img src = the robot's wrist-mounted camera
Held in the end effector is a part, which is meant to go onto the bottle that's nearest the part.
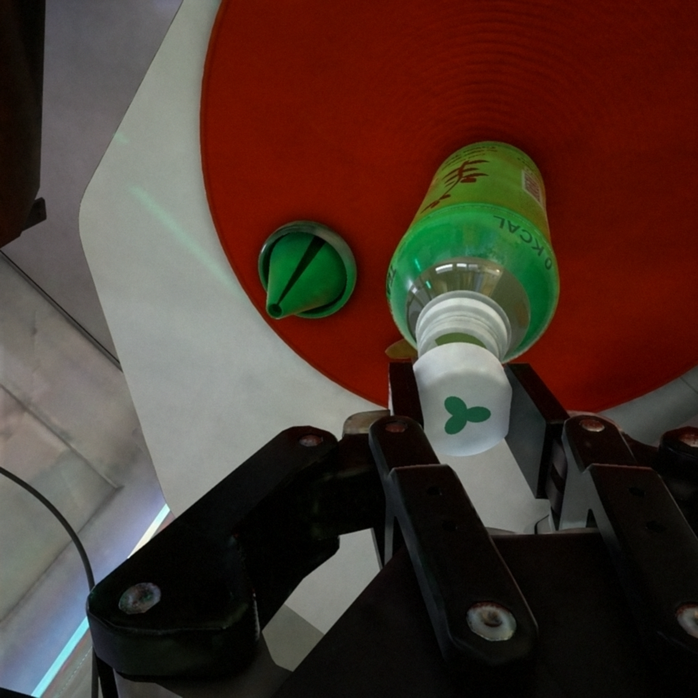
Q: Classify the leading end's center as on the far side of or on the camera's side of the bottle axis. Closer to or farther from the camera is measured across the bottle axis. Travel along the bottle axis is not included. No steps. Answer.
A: Far side
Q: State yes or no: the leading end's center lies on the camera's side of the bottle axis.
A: No
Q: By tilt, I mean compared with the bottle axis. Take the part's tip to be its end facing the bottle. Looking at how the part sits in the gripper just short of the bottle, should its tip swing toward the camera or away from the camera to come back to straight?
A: Its tip should swing 4.1° toward the camera.
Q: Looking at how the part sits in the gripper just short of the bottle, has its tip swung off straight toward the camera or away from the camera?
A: Its tip has swung 4.1° away from the camera.
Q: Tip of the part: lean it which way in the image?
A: Right
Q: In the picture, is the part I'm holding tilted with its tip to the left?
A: Yes
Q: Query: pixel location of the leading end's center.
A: [455, 385]
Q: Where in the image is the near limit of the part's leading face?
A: [461, 340]
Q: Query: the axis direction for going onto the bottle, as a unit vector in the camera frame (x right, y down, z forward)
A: [0.24, -0.49, 0.84]
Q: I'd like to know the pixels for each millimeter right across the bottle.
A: 3.2
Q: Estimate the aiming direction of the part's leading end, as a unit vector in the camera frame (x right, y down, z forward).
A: [0.01, -0.45, 0.89]
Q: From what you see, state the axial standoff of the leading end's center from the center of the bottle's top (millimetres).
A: 11.5 mm
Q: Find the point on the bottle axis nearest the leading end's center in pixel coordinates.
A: [454, 381]
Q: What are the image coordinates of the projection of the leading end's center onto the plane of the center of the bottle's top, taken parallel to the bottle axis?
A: [458, 366]
